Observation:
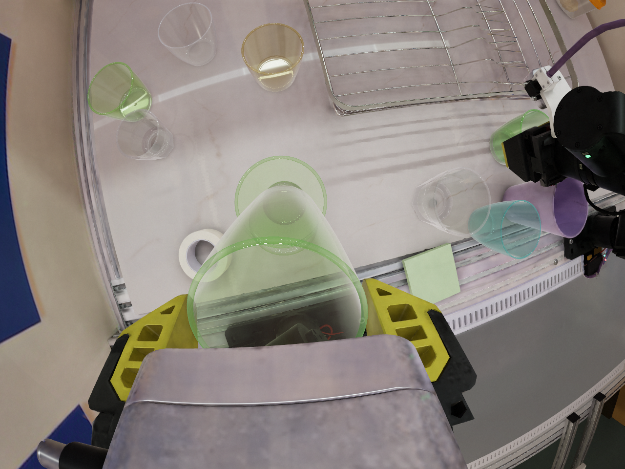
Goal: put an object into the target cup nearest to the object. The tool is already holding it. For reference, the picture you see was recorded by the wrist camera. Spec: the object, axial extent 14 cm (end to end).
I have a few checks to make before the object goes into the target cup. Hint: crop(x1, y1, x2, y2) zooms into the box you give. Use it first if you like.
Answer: crop(100, 90, 410, 400)
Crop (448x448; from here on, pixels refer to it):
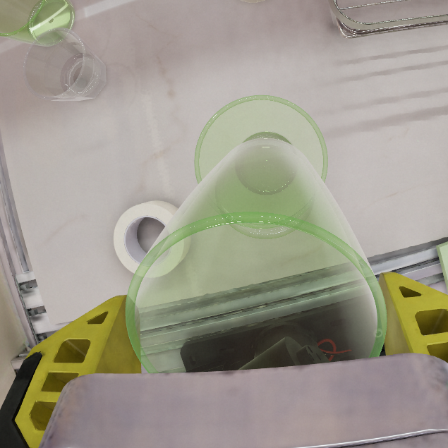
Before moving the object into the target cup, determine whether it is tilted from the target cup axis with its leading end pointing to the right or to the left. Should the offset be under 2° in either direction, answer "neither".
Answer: neither
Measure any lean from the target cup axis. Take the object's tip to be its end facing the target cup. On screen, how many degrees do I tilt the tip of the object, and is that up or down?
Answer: 17°, down
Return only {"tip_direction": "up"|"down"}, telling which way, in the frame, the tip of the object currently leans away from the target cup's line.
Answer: {"tip_direction": "up"}
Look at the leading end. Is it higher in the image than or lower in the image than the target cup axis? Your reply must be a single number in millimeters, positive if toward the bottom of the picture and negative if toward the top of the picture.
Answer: 14.9
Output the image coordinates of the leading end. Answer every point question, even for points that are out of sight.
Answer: x=265, y=186
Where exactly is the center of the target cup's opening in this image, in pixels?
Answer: x=260, y=161
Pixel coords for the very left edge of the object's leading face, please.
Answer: x=215, y=187
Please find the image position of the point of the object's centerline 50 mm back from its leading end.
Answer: x=263, y=220
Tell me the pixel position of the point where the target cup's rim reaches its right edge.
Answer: x=324, y=161
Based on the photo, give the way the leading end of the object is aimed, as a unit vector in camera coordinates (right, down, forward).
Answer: [-0.06, -0.38, 0.92]
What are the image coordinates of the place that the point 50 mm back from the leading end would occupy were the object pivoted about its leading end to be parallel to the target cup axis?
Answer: x=262, y=191
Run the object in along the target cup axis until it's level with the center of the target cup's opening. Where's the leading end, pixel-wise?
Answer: x=266, y=186
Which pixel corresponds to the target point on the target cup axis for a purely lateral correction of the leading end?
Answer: x=260, y=161
